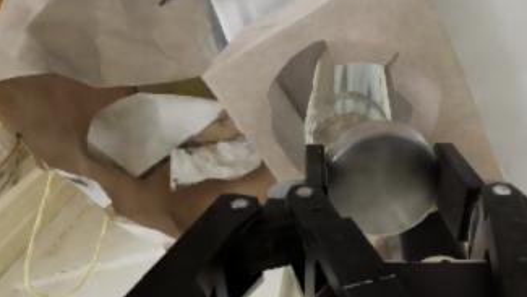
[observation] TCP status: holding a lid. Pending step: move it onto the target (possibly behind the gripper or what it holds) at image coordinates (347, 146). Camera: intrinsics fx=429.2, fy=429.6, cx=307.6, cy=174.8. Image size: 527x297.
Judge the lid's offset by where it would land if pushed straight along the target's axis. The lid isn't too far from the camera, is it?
No, it isn't.
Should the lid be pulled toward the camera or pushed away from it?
pushed
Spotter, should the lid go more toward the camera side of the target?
No
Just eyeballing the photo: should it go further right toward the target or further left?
It should go further left.
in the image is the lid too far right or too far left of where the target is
too far right
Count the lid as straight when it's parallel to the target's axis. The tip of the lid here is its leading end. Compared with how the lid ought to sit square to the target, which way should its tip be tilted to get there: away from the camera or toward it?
Toward it
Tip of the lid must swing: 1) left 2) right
2
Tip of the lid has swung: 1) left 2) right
1
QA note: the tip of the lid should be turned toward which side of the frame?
Right
